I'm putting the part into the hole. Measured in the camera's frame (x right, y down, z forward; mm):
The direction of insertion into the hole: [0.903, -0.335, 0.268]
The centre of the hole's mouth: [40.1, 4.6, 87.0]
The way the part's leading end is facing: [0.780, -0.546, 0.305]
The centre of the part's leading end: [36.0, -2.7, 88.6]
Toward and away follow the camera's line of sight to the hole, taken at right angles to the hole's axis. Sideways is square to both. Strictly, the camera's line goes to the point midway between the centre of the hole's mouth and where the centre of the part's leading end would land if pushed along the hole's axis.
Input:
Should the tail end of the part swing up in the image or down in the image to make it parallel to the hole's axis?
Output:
Up
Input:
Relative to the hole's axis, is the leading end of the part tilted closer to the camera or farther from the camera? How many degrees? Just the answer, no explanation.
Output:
Farther, 0.1°
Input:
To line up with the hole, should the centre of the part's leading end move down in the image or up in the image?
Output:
Down
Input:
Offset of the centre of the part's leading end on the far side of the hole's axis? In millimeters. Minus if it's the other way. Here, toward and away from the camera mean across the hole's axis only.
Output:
+0.4
